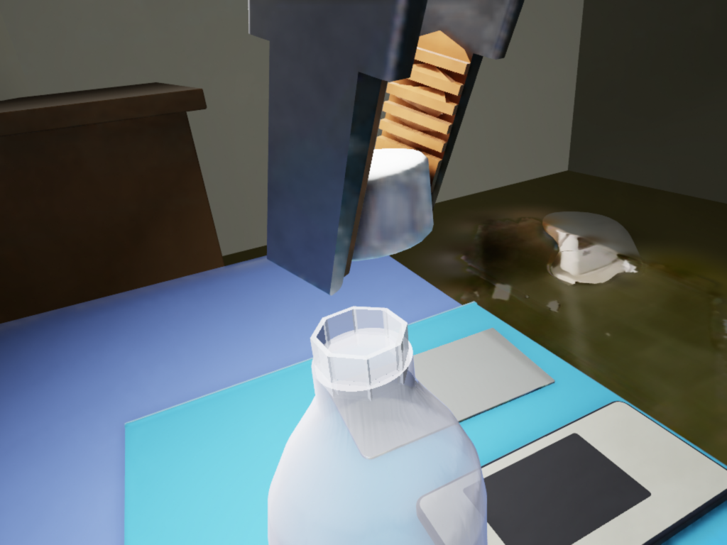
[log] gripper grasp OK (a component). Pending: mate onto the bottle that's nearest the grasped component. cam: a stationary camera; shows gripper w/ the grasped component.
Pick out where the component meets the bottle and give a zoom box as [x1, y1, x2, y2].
[270, 160, 520, 410]
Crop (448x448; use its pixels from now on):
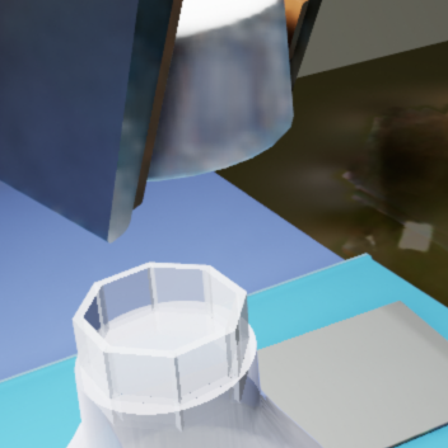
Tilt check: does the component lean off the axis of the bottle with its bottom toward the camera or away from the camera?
toward
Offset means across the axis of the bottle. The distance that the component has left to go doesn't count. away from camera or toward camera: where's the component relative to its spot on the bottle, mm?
toward camera, 3.6 mm
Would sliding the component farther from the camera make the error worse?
No
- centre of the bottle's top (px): (160, 304)
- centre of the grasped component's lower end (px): (170, 136)
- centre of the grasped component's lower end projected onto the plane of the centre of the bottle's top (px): (189, 315)
